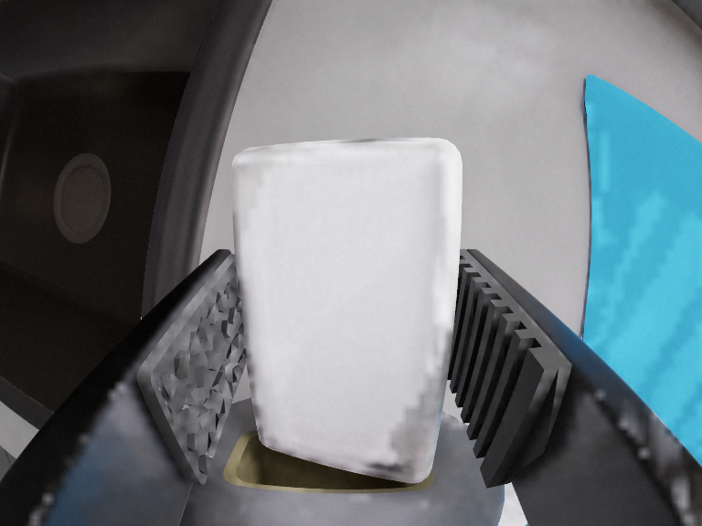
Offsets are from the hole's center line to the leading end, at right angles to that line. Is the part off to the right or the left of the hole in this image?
The right

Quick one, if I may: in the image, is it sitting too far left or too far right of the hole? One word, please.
right

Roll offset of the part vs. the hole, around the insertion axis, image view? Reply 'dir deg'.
cw 18

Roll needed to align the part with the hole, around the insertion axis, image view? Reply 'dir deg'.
ccw 18

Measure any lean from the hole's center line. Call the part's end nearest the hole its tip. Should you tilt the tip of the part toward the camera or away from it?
toward

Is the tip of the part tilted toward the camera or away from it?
away

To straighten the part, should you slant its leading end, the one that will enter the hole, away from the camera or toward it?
toward

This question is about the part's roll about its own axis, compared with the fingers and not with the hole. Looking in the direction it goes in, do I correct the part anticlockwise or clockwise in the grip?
anticlockwise

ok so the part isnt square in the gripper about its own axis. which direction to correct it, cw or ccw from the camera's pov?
ccw

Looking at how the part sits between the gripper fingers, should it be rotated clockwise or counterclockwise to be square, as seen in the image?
Counterclockwise
